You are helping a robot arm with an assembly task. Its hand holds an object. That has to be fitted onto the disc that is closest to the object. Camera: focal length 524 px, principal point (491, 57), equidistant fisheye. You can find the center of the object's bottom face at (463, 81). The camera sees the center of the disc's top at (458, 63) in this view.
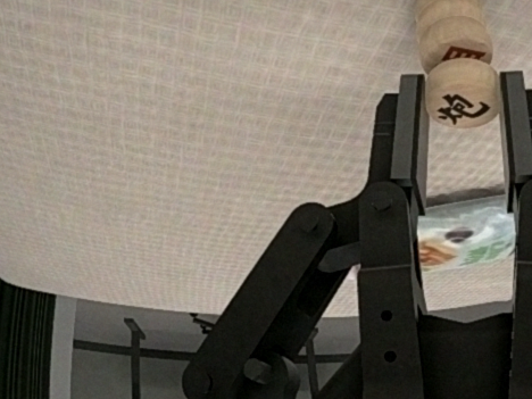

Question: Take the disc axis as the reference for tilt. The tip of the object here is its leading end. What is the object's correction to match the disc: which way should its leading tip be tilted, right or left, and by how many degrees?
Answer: Left, 9 degrees
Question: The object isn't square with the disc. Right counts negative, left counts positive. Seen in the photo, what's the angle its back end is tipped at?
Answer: 9°
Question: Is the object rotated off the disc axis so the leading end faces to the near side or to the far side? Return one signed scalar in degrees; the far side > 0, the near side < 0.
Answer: 5
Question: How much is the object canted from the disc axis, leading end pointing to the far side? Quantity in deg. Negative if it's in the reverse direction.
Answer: 5
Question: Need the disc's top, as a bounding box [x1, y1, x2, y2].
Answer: [423, 38, 493, 85]
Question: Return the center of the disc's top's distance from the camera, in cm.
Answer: 16.9 cm
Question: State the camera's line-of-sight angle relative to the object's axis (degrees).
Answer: 49
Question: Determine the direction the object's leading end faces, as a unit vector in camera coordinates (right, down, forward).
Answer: [-0.05, -0.73, 0.69]
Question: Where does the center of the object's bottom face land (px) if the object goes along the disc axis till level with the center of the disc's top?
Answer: (459, 63)
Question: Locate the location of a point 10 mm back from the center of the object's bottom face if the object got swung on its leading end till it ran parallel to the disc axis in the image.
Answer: (469, 107)
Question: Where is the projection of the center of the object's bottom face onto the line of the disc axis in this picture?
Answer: (462, 80)
